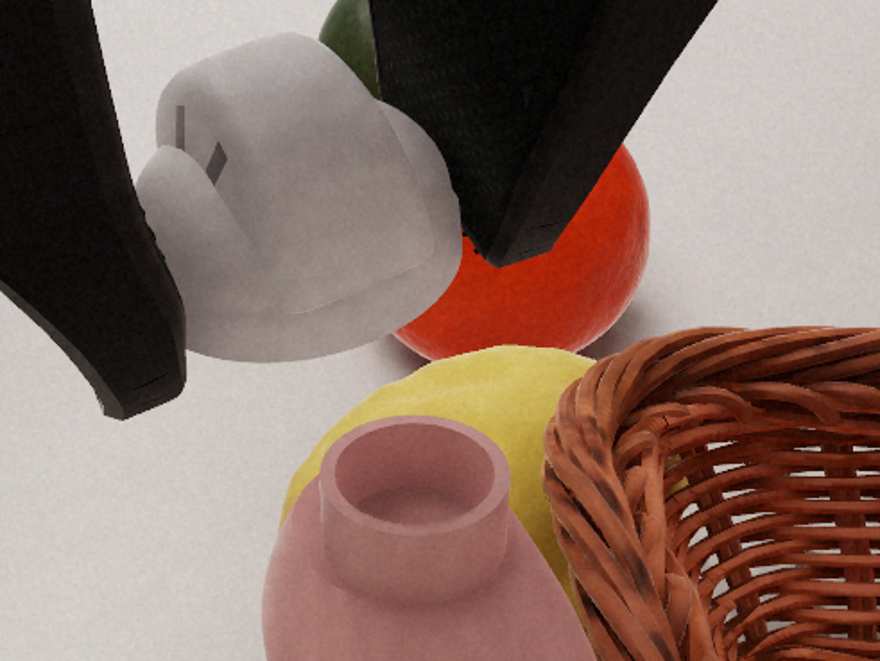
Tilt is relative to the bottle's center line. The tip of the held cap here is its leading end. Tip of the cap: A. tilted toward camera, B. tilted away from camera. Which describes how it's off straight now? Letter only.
B
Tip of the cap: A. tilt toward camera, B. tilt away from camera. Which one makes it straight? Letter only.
A
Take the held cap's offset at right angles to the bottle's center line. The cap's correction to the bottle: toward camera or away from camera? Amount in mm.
Away from camera, 3 mm.
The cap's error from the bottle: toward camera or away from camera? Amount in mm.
Toward camera, 3 mm.
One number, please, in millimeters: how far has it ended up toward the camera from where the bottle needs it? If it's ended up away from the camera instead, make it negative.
+3 mm
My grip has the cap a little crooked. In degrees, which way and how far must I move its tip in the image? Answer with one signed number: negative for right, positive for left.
5°
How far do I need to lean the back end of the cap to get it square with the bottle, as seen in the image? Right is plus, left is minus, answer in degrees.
5°
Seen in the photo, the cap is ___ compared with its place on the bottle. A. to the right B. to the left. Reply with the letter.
B
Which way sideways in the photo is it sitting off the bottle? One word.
left
